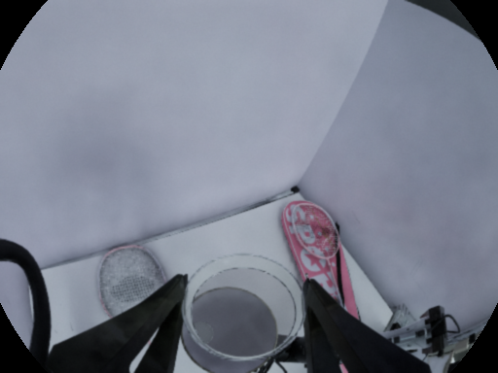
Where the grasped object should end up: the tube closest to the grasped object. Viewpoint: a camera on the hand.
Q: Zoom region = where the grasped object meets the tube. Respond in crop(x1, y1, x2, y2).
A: crop(140, 193, 320, 373)
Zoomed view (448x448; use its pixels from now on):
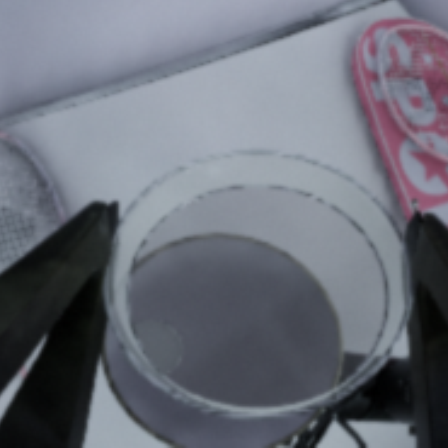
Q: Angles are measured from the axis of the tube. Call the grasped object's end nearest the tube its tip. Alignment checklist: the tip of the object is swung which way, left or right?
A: right
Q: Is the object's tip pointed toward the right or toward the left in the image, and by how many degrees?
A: Toward the right, 13.7°
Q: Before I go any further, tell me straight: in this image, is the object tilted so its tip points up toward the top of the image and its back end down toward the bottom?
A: No
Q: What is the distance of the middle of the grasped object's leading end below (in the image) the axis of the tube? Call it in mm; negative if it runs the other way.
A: -13.5
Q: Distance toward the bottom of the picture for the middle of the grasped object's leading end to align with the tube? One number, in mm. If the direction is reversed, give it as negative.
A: 13.5
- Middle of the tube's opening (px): (227, 345)
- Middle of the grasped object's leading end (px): (257, 289)
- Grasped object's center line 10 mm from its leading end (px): (257, 274)
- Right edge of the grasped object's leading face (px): (386, 278)
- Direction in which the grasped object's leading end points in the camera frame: [-0.03, 0.85, 0.53]
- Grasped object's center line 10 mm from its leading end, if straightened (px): (269, 283)
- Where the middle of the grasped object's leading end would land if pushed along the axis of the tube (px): (239, 298)
